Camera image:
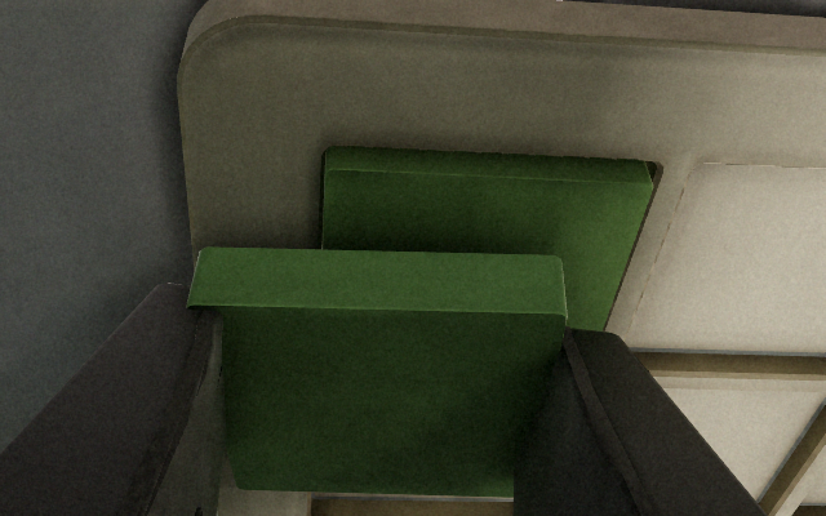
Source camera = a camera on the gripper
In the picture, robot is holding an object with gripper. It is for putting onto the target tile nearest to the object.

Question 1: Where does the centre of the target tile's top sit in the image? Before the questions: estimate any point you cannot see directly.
[470, 292]

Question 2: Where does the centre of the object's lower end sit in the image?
[383, 356]

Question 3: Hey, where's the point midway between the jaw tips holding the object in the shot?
[383, 365]

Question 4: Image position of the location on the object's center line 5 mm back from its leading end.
[380, 410]

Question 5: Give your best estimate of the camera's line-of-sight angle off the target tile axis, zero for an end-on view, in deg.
47.1

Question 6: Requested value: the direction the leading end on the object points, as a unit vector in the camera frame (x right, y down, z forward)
[0.03, -0.74, 0.67]

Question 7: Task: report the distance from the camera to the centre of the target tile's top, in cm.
7.9 cm

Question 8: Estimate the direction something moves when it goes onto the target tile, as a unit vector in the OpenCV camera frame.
[-0.04, -0.70, 0.71]

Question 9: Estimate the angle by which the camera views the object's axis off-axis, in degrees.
54.1

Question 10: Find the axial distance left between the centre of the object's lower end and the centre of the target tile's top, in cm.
0.67

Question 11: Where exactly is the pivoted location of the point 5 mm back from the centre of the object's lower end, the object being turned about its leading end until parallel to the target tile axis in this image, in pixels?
[384, 408]

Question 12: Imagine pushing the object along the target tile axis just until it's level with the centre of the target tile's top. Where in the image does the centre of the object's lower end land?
[382, 295]

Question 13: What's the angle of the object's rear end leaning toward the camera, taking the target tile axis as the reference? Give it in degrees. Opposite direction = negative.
-3.1

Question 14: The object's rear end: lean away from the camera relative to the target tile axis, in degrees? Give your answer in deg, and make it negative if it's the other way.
+3.1

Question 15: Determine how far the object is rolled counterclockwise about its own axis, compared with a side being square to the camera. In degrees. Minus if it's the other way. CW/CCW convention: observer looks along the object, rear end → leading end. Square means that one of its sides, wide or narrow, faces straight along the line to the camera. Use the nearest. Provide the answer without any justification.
+3.3

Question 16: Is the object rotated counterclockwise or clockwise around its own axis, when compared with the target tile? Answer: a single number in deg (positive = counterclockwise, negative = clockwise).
+5.3

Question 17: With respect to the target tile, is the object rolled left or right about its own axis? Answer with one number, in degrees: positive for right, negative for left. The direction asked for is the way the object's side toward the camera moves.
-5.3

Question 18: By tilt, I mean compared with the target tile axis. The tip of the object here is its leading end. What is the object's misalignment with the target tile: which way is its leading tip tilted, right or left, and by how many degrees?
Right, 4.2 degrees

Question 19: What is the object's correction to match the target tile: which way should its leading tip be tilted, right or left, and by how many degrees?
Left, 4.2 degrees

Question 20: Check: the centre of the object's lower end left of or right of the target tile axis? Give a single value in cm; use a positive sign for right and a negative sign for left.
-0.74

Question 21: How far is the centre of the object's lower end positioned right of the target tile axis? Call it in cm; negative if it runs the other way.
-0.74
